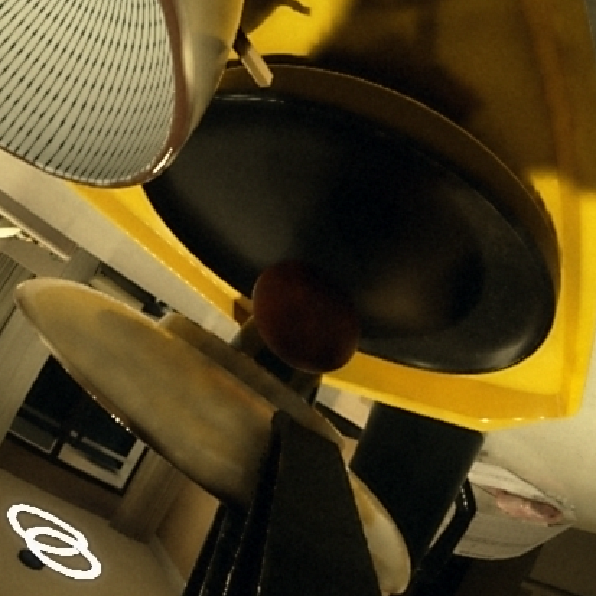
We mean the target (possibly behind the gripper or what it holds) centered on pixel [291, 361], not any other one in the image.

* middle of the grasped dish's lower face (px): [256, 382]
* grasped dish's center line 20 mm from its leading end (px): [225, 422]
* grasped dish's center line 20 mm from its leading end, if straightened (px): [232, 427]

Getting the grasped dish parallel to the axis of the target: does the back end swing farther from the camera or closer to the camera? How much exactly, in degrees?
0°
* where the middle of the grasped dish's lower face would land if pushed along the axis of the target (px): [276, 345]

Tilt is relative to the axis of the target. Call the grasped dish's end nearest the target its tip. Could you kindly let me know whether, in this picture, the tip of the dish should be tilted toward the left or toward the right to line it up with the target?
The tip should be tilted toward the left.
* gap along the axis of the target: 17.2 mm

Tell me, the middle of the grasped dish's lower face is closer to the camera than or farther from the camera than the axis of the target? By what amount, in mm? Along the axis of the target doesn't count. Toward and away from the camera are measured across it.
Hard to tell from this view: probably between 18.0 mm closer and 4.0 mm closer. A closer look or another angle would help.
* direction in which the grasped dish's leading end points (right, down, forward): [0.61, -0.75, 0.25]
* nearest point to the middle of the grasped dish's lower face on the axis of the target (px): [273, 396]
